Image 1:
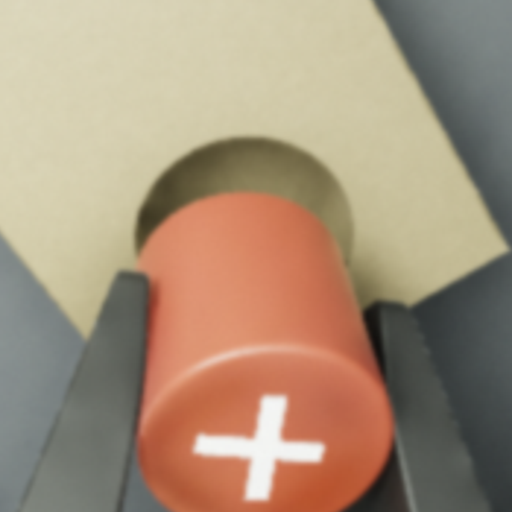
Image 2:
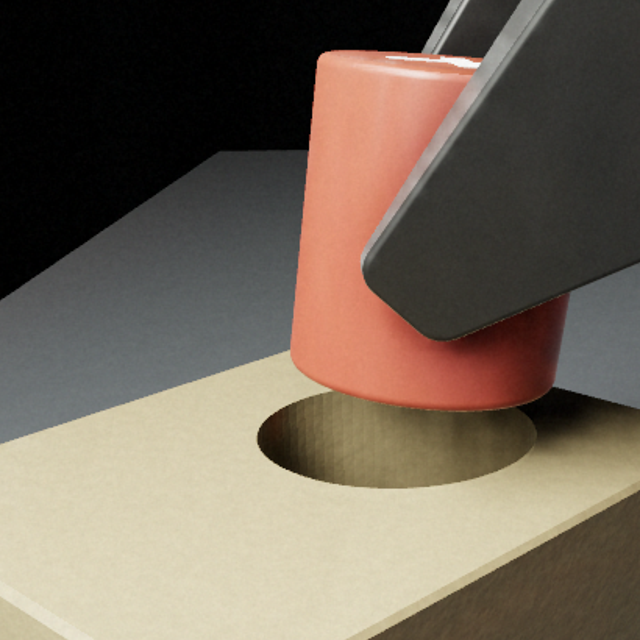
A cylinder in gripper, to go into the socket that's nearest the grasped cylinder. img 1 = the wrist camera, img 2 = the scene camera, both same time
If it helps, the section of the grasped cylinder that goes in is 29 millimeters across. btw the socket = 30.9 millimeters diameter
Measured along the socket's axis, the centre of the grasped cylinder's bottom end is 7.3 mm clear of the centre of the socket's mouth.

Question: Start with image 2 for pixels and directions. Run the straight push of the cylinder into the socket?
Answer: No. Swing the cylinder's rear end 7 degrees left and 2 degrees towards the camera, pivoting on its leading end. Move the cylinder 0.0029 m left and 0.0009 m away from the camera. Then push it straight in.
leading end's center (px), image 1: [239, 280]
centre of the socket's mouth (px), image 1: [245, 240]
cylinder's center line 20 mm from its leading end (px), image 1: [259, 375]
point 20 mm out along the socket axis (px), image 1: [264, 309]
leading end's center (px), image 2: [421, 370]
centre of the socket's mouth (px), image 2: [395, 430]
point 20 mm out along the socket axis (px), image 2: [392, 253]
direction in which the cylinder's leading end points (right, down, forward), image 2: [-0.07, 0.94, 0.32]
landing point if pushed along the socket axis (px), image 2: [421, 433]
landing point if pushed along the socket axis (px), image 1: [233, 256]
